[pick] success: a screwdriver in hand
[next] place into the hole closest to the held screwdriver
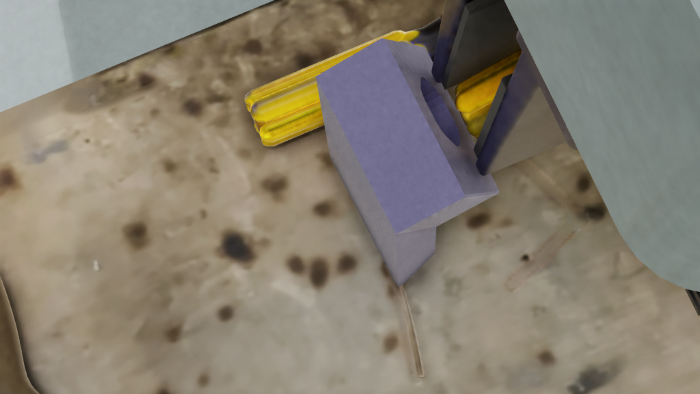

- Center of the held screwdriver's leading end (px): [466, 120]
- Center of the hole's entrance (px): [440, 111]
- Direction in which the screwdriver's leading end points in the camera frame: [-0.84, 0.46, 0.29]
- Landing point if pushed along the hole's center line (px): [457, 125]
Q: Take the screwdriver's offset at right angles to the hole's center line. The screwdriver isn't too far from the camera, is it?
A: Yes, it is.
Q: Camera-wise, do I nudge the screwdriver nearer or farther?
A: nearer
